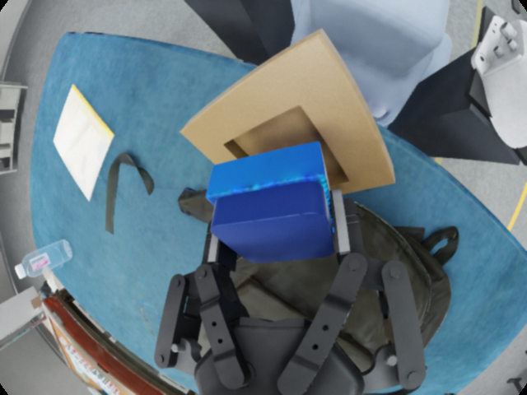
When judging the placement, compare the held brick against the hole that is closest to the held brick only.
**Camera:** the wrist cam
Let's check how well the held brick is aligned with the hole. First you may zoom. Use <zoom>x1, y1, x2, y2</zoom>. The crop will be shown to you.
<zoom>130, 30, 380, 280</zoom>
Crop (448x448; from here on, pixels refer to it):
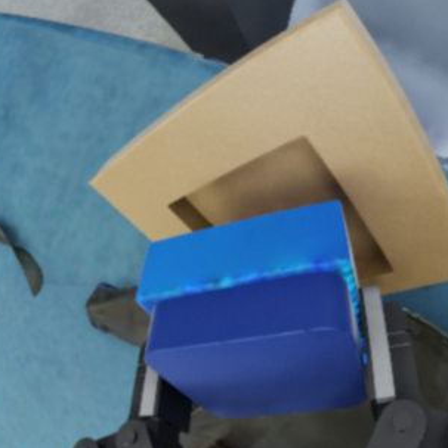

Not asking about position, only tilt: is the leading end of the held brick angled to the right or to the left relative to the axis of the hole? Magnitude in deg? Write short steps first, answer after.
Leading end at (267, 279)
30 mm back along its center line: (266, 354)
If it were straight, that would be at (244, 350)
The difference has a component of 22.3 px to the right
At about 3.11 px/mm, that's 22.3 / 3.11 = 7.2 mm
Its rear end leans asin(7.2 / 30) = 14° that way, so its leading end points to the left
=> 14 degrees left

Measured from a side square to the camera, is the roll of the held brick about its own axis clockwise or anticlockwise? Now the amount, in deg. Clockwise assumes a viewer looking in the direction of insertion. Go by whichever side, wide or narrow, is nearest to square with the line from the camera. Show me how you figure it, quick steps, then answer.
Across its leading end, its midline runs from (189, 294) to (354, 264)
Square to the camera, that would run from (181, 279) to (354, 280)
So it's rolled about 18° anticlockwise
=> 18 degrees anticlockwise

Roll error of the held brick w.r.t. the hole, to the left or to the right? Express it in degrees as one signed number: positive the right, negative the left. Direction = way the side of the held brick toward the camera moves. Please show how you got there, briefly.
Across its leading end, its midline runs from (189, 294) to (354, 264)
Matched to the hole, that would run from (205, 307) to (345, 245)
So it's rolled about 19° to the right
=> 19

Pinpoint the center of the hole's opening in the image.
(280, 236)

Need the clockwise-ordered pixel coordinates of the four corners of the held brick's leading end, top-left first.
(147, 241), (339, 197), (364, 311), (221, 333)

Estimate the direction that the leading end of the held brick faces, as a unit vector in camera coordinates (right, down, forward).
[0.05, -0.83, 0.56]

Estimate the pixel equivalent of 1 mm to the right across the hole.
2.5

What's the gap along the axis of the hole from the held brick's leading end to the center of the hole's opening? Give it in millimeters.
22.4 mm

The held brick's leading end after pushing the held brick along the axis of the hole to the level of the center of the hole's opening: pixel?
(281, 237)
